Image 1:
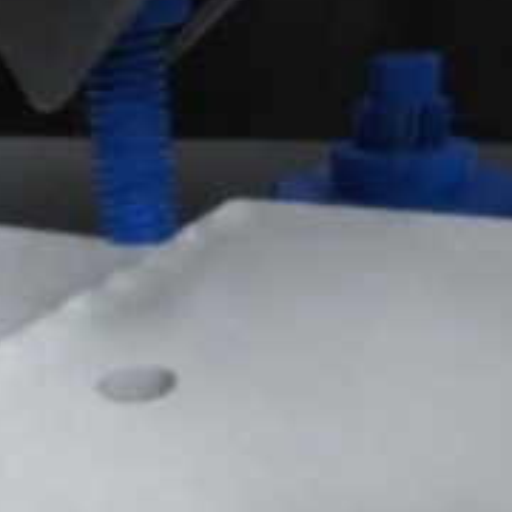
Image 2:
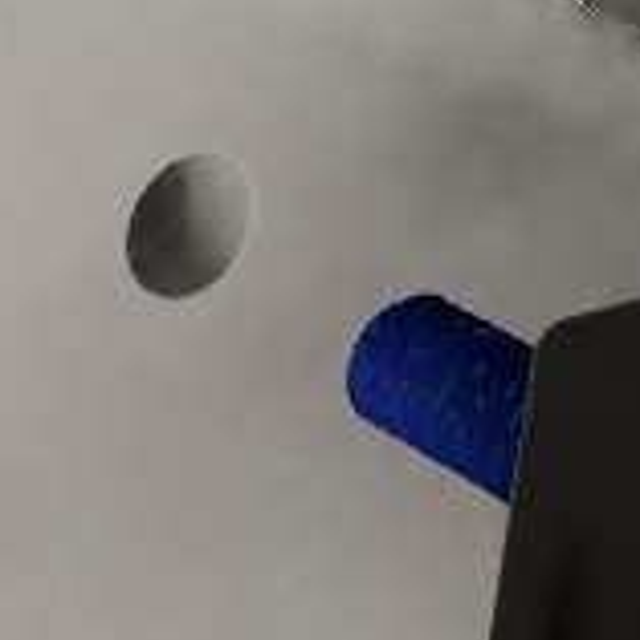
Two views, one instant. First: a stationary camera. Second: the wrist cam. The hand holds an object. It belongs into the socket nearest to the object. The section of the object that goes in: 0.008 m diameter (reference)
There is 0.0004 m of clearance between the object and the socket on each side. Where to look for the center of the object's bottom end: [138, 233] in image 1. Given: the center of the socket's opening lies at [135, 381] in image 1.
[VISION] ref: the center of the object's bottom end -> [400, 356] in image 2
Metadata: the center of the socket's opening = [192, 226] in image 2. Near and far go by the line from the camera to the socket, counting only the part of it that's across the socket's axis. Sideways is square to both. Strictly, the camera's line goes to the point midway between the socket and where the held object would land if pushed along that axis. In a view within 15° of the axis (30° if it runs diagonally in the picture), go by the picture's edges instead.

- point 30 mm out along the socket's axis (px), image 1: [112, 115]
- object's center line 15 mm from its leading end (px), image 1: [126, 85]
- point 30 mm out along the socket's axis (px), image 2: [545, 423]
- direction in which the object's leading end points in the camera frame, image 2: [-0.72, -0.37, 0.58]
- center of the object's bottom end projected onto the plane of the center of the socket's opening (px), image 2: [205, 247]
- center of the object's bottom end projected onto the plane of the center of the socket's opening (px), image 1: [149, 376]

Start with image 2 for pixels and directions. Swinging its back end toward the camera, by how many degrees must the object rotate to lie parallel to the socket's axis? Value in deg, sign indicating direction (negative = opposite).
0

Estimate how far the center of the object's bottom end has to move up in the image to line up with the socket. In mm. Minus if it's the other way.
0.7

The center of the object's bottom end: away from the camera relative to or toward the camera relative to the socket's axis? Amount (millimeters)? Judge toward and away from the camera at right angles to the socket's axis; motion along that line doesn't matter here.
away, 1.8 mm
